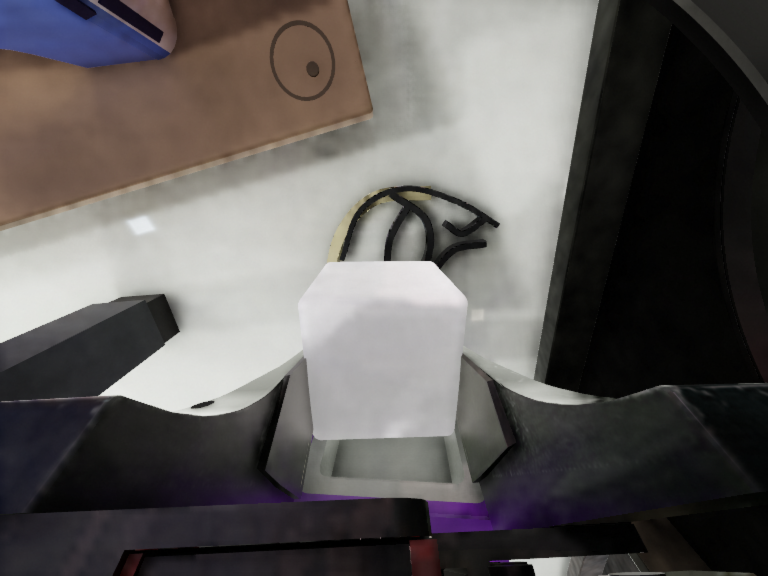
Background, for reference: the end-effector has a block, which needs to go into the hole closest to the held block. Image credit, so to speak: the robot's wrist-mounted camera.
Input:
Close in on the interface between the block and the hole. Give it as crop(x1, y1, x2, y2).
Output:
crop(250, 206, 620, 576)
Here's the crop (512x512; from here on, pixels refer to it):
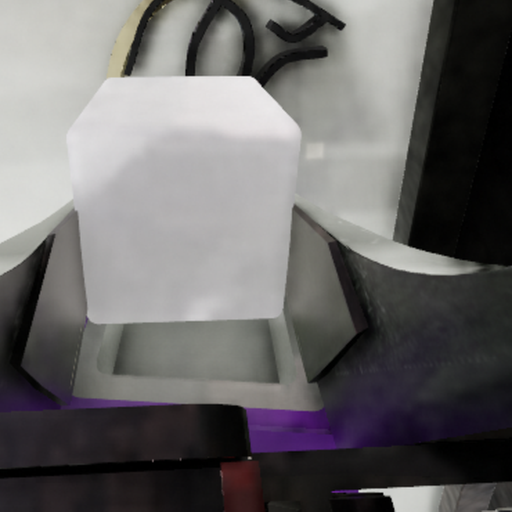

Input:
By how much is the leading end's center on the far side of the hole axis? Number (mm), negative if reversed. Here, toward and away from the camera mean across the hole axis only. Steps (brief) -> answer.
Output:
Leading end at (183, 259), hole at (197, 295)
Gap along the axis ≈ 14.5 mm
Pushed straight in, it lands at (183, 284)
Its miss has a component of 10.5 px to the far side
Scale that way ≈ 1.85 px/mm
Offset = 10.5 / 1.85 = 5.7 mm
Answer: 5.7

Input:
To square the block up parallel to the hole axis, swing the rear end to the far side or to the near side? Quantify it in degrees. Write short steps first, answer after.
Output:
Leading end at (183, 259)
50 mm back along its center line: (182, 153)
If it were straight, that would be at (183, 156)
The difference has a component of 3.3 px to the far side
At about 1.23 px/mm, that's 3.3 / 1.23 = 2.7 mm
Its rear end leans asin(2.7 / 50) = 3° that way, so its leading end points to the near side
Answer: near side, 3 degrees

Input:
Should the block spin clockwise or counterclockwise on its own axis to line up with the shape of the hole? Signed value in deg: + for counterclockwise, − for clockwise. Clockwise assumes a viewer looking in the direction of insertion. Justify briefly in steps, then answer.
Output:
Across its leading end, its midline runs from (105, 261) to (259, 257)
Matched to the hole, that would run from (106, 256) to (261, 261)
So it's rolled about 5° counterclockwise
Answer: -5

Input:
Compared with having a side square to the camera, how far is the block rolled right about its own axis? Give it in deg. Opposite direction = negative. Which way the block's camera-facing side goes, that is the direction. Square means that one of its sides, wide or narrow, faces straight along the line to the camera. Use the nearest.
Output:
1

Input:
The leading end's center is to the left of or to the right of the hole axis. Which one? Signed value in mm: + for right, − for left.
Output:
-6.3

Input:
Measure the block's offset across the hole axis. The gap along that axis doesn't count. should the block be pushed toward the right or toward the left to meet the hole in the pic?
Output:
toward the right

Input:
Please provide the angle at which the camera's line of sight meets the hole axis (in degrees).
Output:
42 degrees

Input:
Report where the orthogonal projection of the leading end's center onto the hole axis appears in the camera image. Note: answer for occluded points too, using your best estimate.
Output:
(197, 269)
